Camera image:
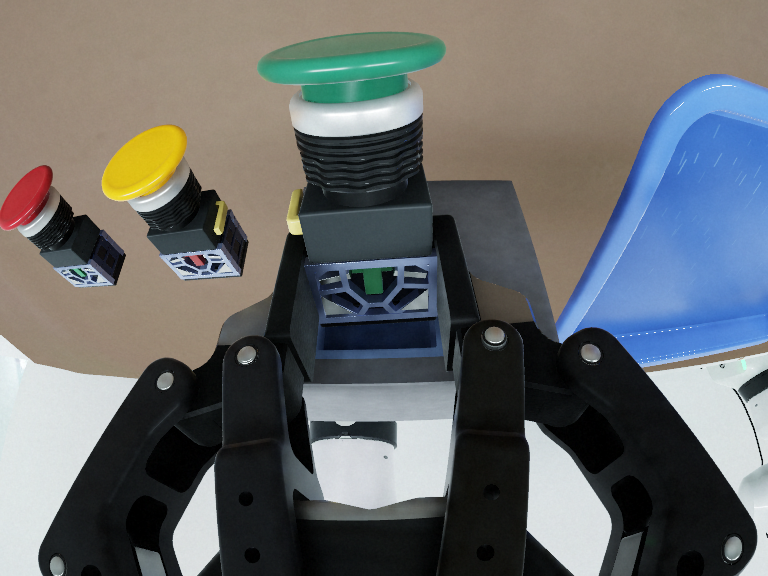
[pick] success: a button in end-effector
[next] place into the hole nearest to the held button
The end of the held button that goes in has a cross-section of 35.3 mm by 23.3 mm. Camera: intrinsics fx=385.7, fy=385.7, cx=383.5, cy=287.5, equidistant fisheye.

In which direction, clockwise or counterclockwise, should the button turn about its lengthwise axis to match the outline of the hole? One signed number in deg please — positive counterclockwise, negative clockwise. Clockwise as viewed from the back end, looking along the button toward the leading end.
-2
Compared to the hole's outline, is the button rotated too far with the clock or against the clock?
against
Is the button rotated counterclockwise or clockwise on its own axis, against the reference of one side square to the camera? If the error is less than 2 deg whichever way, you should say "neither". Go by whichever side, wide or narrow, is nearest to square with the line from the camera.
clockwise
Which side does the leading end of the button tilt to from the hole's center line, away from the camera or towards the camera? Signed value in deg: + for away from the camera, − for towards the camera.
-11
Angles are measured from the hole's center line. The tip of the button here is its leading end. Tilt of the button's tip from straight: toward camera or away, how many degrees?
Toward, 11°
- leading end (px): [377, 299]
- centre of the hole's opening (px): [371, 310]
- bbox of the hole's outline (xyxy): [306, 273, 436, 350]
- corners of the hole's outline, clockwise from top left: [315, 277], [430, 273], [436, 347], [306, 350]
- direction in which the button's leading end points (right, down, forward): [0.07, 0.71, 0.70]
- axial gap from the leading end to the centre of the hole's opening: 5 mm
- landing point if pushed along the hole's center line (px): [379, 308]
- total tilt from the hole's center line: 11 deg
